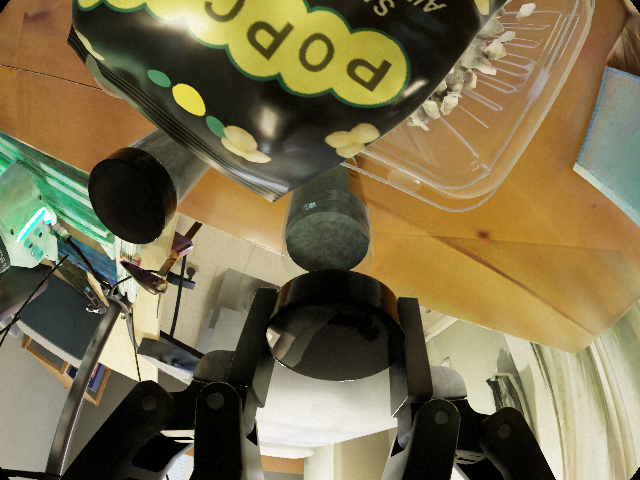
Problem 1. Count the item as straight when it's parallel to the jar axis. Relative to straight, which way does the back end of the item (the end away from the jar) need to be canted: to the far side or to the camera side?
Far side

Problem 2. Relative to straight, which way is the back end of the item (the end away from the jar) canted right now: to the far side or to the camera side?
Camera side

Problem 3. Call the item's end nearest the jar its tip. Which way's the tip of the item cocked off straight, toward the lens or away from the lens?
Away

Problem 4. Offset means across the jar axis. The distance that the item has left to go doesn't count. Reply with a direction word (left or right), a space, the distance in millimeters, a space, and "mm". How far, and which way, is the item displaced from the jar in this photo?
right 2.9 mm

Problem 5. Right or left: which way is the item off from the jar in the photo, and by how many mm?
Right, 2.9 mm

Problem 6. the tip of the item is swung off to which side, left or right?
right

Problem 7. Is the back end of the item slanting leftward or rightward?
It slants leftward.
